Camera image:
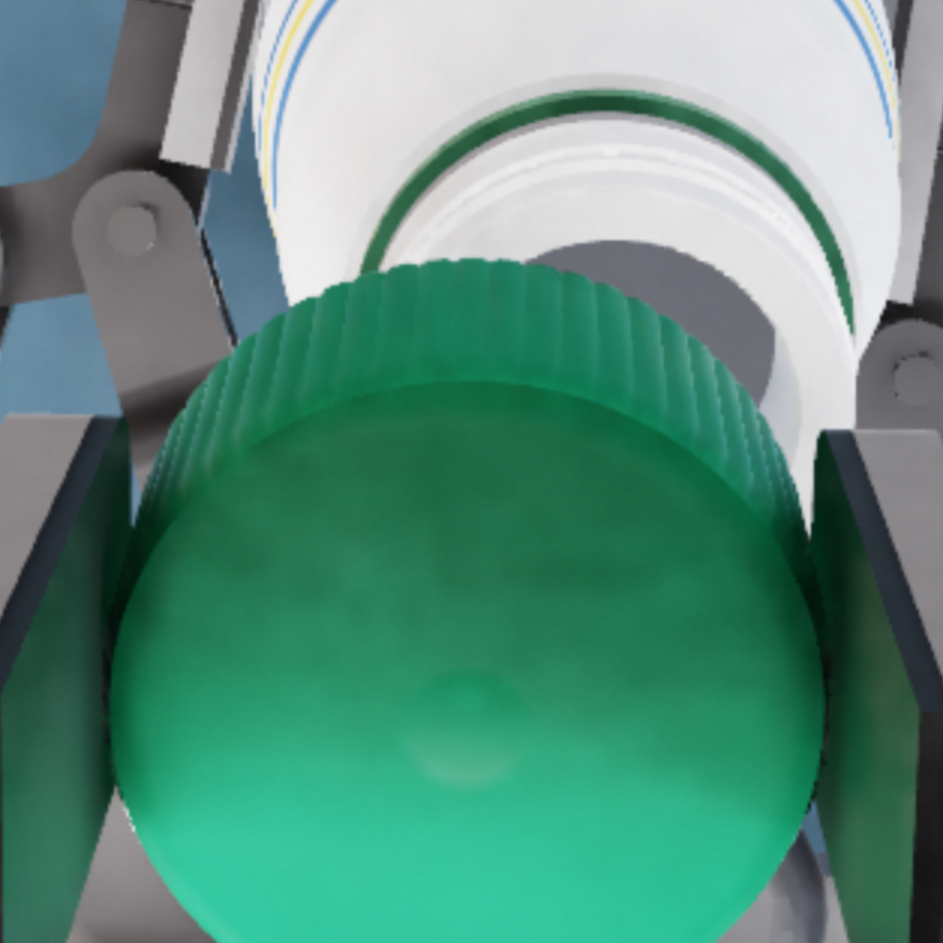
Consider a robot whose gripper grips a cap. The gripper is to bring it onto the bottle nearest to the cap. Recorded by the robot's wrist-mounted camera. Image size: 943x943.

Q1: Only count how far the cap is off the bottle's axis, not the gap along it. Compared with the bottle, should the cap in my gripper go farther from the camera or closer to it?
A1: It should go closer to the camera.
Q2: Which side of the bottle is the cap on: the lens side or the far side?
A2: the far side
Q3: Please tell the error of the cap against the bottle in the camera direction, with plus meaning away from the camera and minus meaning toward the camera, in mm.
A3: +0.9 mm
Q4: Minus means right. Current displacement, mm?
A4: 9.9 mm
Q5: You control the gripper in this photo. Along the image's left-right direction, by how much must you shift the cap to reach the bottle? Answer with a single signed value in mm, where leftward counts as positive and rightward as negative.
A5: -9.9 mm
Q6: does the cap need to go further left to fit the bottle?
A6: no
